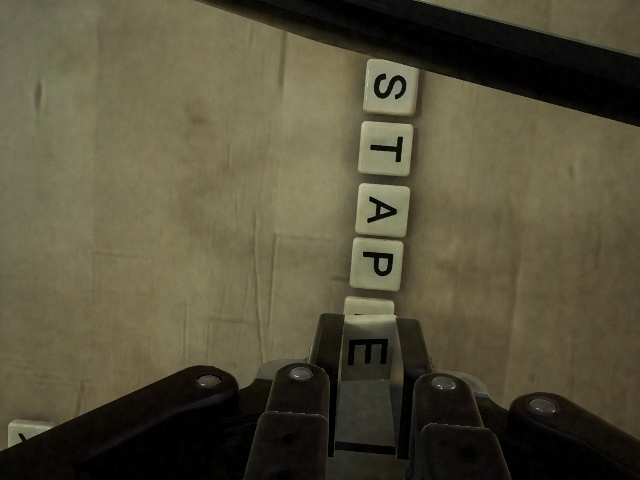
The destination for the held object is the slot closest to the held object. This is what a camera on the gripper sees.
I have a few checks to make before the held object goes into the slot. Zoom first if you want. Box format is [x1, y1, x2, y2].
[250, 240, 480, 470]
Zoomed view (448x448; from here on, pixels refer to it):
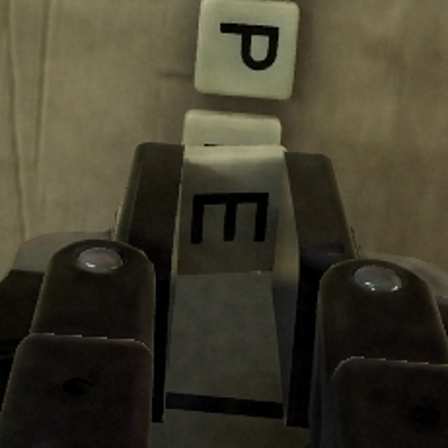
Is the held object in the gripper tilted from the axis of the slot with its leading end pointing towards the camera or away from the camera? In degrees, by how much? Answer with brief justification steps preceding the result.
If it were straight, the held object would be seen about 69° from end-on
It's seen about 60° from end-on
Its rear end leans 69 - 60 = 9° towards the camera, so its leading end points away from the camera
Answer: 9° away
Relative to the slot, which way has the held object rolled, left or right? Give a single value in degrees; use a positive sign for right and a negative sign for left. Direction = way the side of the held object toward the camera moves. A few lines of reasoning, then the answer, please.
Across its leading end, its midline runs from [157, 270] to [281, 265]
Matched to the slot, that would run from [156, 263] to [283, 272]
So it's rolled about 12° right
Answer: 12
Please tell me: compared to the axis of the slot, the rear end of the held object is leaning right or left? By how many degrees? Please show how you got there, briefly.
Leading end at [219, 268]
10 mm back along its center line: [224, 207]
If it were straight, that would be at [225, 203]
The difference has a component of 0.6 px left
At about 6.84 px/mm, that's 0.6 / 6.84 = 0.1 mm
Its rear end leans asin(0.1 / 10) = 1° that way, so its leading end points right
Answer: 1° left
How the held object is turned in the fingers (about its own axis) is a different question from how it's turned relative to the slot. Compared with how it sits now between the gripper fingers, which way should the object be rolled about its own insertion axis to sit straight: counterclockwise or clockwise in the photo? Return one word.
clockwise
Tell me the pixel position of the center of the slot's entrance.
[226, 405]
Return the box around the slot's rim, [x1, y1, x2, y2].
[160, 391, 293, 420]
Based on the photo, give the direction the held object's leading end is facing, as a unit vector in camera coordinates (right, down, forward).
[-0.05, 0.96, 0.29]
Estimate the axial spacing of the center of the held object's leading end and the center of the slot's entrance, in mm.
21.4
